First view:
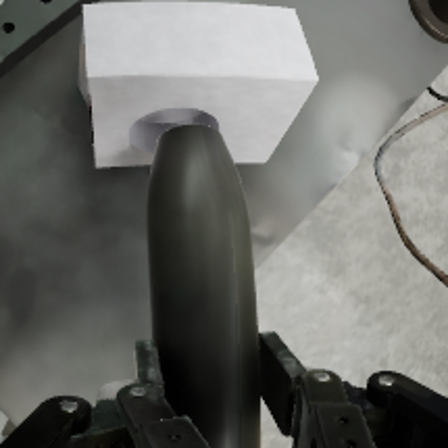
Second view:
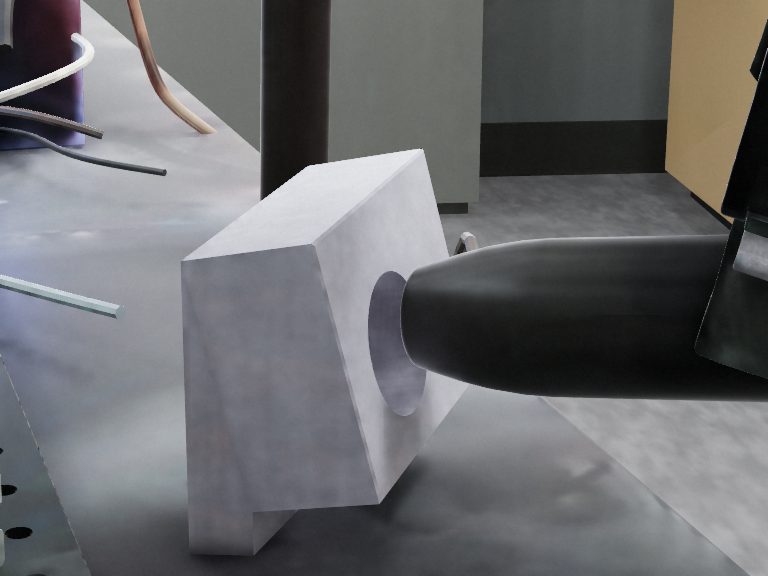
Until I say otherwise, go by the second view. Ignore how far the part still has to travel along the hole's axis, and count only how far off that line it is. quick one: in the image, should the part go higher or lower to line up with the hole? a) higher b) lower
b
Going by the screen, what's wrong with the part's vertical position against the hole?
It's high
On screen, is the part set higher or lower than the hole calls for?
higher
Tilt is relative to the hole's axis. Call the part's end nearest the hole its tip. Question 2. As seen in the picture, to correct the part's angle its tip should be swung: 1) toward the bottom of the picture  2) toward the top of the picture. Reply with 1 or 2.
1
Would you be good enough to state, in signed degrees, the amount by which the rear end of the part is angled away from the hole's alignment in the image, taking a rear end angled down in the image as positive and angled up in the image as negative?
+6°
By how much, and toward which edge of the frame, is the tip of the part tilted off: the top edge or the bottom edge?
6° toward the top edge
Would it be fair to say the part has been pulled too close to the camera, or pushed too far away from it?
pushed
